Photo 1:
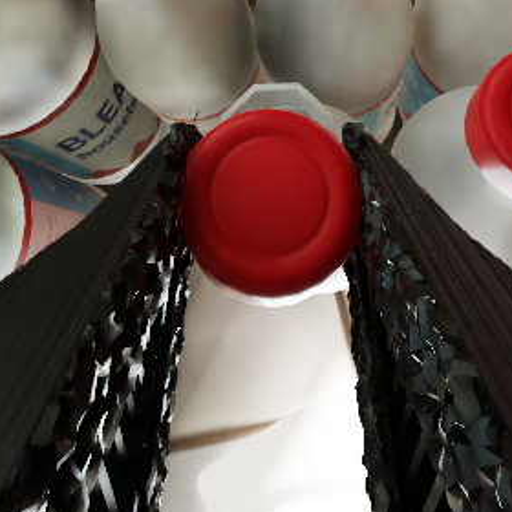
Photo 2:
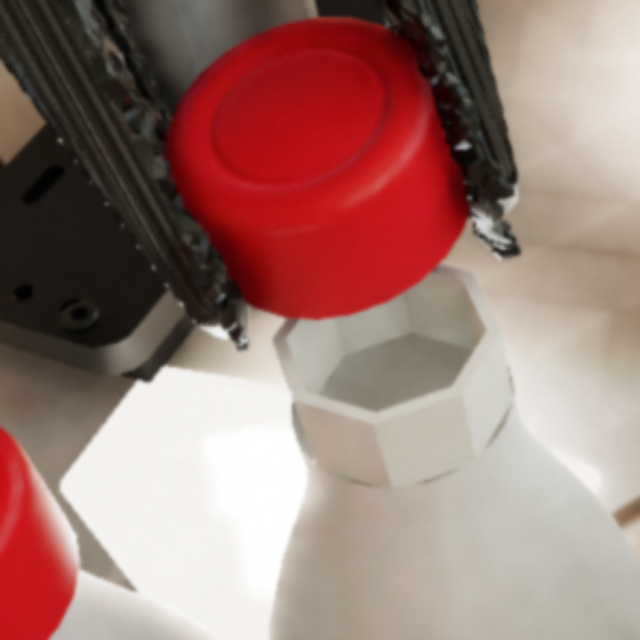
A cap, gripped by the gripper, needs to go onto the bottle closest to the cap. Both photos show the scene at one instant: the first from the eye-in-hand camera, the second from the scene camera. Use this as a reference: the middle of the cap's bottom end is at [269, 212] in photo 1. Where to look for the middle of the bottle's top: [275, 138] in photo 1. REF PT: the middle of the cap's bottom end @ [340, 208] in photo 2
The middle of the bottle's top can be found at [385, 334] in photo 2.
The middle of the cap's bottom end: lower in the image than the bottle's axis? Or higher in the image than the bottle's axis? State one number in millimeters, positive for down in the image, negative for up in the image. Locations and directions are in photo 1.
14.5

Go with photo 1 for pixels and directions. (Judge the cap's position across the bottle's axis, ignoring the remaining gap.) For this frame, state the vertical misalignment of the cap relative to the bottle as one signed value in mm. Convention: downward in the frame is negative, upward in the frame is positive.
-14.5 mm

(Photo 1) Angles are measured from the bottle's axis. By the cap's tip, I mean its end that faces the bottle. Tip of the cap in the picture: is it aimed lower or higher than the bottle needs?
lower

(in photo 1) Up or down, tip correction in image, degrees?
Up 4°

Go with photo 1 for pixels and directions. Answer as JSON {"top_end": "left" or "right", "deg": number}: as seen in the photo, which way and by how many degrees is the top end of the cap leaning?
{"top_end": "right", "deg": 8}

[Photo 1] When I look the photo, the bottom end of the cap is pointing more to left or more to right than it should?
left

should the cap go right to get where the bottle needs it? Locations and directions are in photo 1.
yes
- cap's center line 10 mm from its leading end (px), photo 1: [269, 199]
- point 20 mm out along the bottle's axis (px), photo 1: [260, 106]
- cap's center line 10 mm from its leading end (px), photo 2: [309, 143]
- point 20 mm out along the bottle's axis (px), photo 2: [348, 188]
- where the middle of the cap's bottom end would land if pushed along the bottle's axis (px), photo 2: [350, 245]
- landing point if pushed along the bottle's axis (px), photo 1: [273, 216]
